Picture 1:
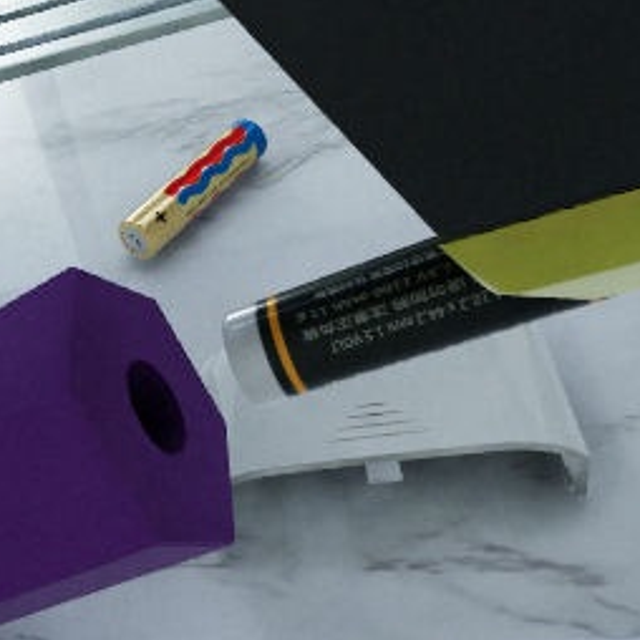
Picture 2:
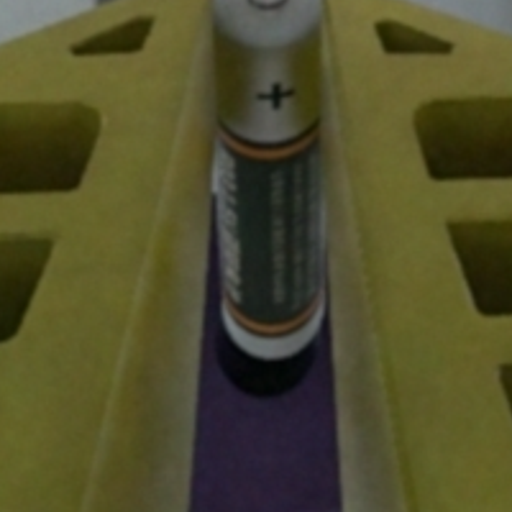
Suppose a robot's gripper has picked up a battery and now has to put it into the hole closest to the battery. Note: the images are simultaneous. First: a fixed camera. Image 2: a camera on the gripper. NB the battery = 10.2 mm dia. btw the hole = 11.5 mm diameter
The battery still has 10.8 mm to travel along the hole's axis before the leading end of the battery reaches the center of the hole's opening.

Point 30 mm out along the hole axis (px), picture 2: (263, 193)
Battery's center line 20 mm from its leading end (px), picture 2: (271, 178)
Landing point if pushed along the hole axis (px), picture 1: (148, 403)
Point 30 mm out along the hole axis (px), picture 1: (432, 281)
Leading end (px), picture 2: (273, 306)
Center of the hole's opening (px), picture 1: (157, 407)

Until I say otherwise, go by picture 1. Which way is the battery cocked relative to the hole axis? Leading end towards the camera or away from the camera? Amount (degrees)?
5.0 degrees towards

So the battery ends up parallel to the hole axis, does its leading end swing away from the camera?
Yes
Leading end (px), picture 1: (237, 361)

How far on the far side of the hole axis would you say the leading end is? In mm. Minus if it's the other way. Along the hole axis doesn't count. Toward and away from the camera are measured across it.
-2

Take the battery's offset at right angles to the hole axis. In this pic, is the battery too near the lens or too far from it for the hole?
Too near
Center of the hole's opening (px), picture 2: (266, 333)

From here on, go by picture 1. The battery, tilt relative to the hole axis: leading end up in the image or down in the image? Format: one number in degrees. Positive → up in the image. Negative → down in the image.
6.0

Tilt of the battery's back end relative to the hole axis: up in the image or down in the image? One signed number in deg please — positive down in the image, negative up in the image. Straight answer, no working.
6.0
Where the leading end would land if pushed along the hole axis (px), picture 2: (274, 351)
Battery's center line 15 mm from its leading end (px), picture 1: (389, 310)
